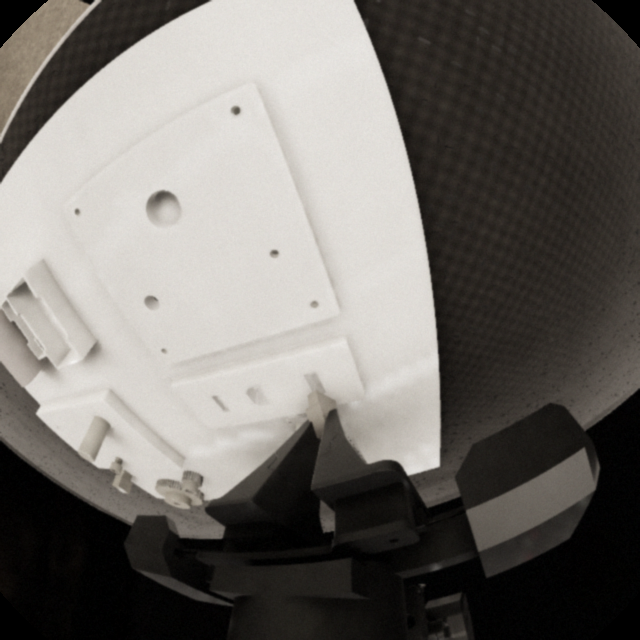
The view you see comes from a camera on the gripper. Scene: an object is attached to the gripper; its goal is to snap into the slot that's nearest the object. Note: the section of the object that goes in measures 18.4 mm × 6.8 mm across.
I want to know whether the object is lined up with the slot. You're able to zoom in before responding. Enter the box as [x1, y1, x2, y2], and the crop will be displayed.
[260, 340, 360, 440]
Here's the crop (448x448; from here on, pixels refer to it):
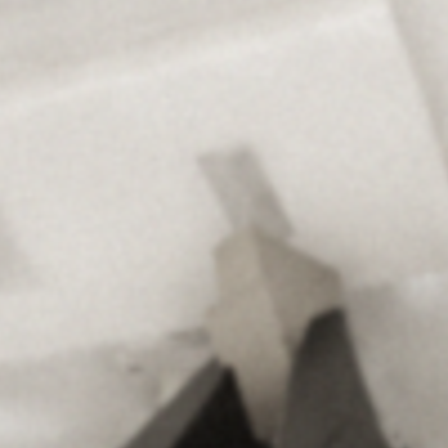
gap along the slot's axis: 4 mm
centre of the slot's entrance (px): (247, 199)
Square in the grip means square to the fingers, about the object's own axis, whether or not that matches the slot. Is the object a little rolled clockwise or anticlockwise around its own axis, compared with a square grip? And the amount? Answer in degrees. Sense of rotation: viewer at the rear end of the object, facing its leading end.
12.0° anticlockwise
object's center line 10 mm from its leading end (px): (288, 324)
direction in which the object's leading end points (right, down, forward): [-0.13, -0.66, 0.74]
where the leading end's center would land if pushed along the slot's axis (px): (276, 236)
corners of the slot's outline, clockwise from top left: (193, 156), (250, 142), (297, 238), (244, 251)
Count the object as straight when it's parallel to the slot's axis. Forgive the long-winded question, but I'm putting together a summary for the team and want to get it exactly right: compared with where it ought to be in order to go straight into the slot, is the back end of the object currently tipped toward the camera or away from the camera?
Away
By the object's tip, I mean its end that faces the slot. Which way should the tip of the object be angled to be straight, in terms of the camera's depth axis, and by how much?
Away from the camera, 7.3°
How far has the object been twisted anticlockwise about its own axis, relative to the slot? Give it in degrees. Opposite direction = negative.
22.0
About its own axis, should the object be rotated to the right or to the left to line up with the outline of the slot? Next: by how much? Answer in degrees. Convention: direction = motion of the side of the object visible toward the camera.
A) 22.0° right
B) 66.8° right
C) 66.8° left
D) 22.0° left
A
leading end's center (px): (277, 259)
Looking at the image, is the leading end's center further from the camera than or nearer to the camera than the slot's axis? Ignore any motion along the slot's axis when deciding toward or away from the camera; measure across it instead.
further
